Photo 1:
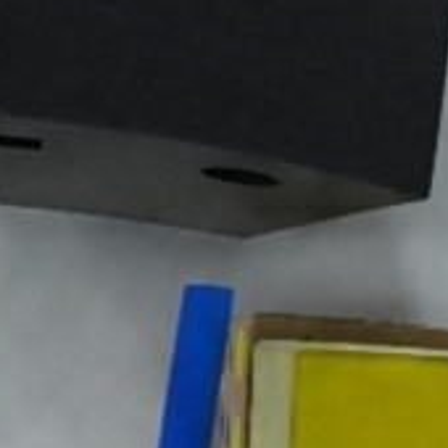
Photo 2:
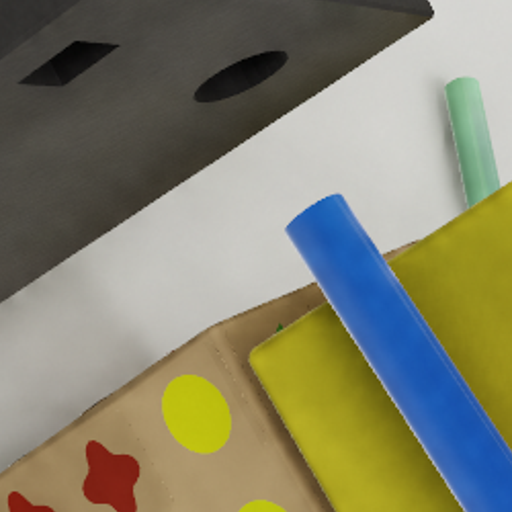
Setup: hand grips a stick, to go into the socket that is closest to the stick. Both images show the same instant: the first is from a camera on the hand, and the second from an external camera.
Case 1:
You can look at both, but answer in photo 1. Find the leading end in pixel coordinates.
[209, 287]

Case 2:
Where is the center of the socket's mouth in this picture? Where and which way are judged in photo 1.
[241, 177]

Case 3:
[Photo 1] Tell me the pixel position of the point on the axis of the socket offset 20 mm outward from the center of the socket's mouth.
[222, 300]

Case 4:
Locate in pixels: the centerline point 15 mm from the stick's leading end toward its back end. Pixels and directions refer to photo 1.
[195, 383]

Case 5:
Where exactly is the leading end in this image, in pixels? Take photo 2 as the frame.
[312, 212]

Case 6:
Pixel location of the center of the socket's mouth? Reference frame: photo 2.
[241, 76]

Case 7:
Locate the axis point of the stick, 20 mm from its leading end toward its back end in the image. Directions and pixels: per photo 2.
[410, 360]

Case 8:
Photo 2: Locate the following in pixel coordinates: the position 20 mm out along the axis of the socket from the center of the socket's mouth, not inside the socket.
[318, 229]

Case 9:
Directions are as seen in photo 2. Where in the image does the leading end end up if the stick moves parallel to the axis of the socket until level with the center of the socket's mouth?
[239, 69]

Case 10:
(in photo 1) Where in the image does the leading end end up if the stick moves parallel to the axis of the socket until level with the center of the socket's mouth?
[227, 172]

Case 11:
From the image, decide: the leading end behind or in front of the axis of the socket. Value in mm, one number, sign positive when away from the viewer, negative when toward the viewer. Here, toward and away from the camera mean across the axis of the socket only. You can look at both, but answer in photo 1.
-2.1

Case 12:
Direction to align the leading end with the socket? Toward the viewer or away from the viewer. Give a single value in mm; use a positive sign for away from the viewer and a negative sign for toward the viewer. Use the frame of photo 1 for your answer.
2.1

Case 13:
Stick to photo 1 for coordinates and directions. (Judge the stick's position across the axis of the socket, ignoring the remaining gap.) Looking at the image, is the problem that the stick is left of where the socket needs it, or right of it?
It's left of it.

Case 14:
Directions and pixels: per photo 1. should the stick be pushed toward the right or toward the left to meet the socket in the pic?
toward the right

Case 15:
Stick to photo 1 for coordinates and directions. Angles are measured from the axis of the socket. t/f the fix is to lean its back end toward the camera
false

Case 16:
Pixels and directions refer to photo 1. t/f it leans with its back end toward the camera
true
